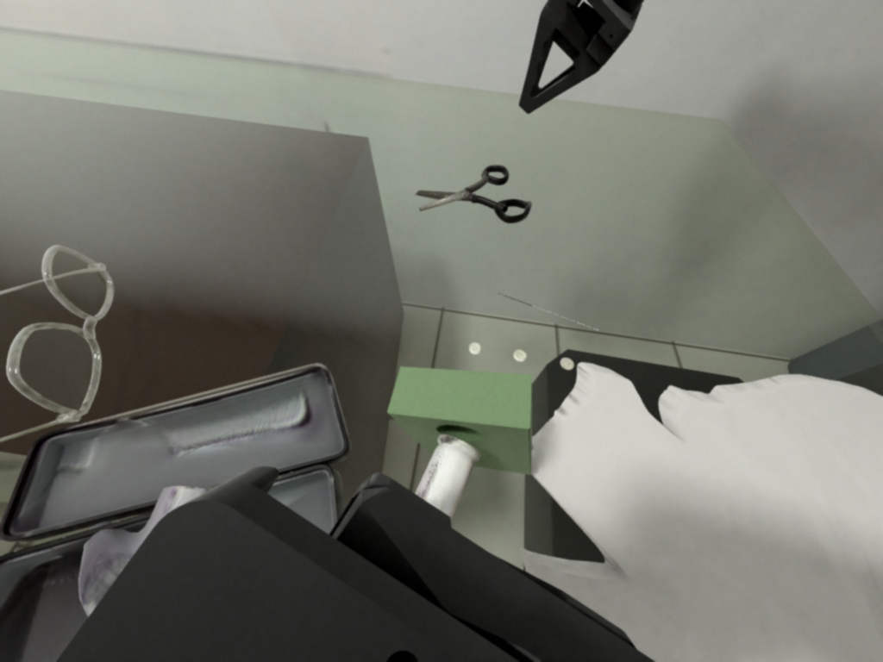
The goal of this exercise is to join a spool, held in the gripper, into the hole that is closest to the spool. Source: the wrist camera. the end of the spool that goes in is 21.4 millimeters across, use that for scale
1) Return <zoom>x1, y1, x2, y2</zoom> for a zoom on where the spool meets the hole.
<zoom>390, 370, 540, 520</zoom>
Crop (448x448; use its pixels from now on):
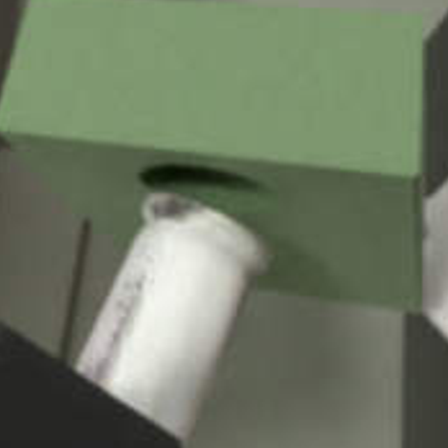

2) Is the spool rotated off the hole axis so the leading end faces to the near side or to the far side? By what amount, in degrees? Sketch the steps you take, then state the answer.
If it were straight, the spool would be seen about 77° from end-on
It's seen about 80° from end-on
Its tail end leans 80 - 77 = 3° to the far side, so its leading end points to the near side
Final answer: Near side, 3°

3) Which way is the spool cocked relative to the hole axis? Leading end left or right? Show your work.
Leading end at (210, 222)
20 mm back along its center line: (157, 349)
If it were straight, that would be at (189, 360)
The difference has a component of 33.7 px left
At about 6.76 px/mm, that's 33.7 / 6.76 = 5.0 mm
Its tail end leans asin(5.0 / 20) = 14° that way, so its leading end points right
Final answer: Right
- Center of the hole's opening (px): (209, 190)
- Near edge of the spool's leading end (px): (211, 208)
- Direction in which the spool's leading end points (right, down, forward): [0.43, -0.79, 0.45]
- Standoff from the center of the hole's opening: 4.7 mm
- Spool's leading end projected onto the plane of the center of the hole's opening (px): (214, 192)
